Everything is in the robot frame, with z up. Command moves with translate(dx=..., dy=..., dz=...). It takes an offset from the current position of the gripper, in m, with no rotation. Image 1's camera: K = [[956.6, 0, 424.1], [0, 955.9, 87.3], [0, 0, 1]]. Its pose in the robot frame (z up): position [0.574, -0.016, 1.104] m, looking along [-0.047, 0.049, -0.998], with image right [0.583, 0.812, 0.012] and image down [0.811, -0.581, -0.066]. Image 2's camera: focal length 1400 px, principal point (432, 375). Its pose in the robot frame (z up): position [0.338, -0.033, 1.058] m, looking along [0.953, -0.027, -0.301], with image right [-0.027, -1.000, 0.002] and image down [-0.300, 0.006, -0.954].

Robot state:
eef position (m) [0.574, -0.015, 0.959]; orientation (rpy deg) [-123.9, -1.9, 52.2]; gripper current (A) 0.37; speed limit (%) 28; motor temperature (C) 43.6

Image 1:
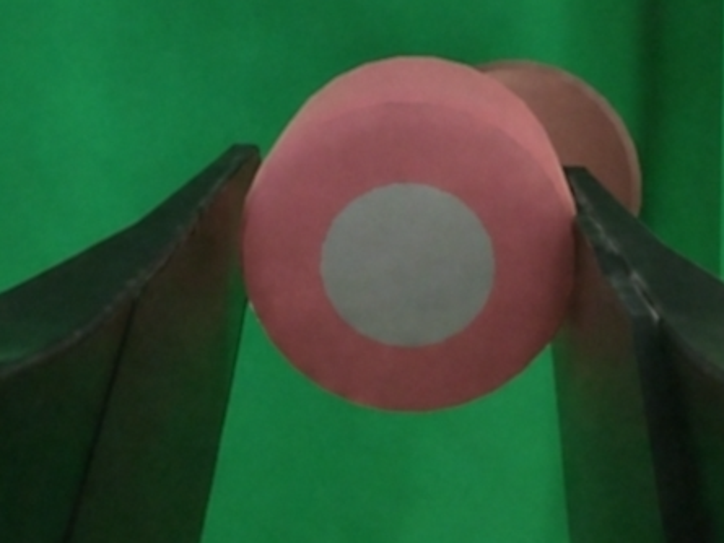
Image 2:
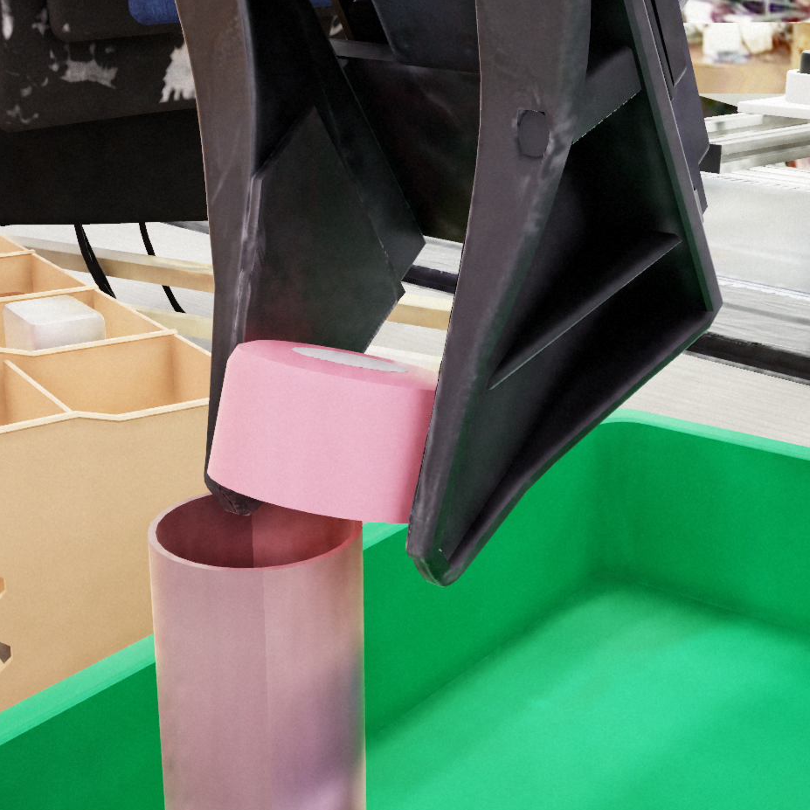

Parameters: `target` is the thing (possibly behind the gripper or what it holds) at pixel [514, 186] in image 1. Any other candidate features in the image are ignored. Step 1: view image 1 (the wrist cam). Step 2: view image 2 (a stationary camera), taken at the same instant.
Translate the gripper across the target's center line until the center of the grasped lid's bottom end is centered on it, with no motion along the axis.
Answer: translate(dx=0.008, dy=0.014, dz=0.000)

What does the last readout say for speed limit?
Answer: 28%
